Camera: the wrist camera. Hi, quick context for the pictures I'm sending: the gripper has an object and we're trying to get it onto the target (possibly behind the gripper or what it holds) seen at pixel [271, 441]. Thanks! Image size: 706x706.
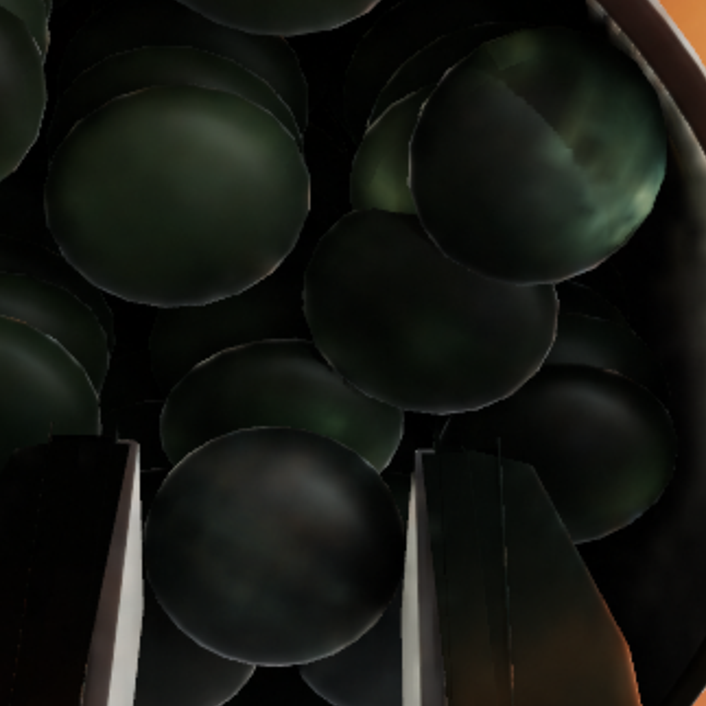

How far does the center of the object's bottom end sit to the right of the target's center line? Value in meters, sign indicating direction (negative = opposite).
0.0006
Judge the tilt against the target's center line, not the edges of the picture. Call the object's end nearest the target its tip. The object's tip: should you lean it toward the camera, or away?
toward
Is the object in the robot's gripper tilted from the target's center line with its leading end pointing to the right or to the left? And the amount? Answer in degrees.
1° right
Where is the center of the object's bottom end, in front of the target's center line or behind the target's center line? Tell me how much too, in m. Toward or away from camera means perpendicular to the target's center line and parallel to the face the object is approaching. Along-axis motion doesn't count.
0.0020 m behind
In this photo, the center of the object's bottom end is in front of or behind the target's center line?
behind
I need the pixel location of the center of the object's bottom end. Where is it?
(275,538)
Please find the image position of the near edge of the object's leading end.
(280,419)
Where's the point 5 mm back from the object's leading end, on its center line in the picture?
(274,565)
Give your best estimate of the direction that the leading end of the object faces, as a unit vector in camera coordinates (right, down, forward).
[-0.07, -0.40, 0.91]
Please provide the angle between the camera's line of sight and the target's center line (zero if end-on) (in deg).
40
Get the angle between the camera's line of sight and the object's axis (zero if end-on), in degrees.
26
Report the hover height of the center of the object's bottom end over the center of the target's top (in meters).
0.0098
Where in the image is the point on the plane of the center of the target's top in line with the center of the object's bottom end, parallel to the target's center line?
(278,459)
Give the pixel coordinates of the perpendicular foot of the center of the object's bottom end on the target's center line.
(269,519)
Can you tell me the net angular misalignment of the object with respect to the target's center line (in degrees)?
17
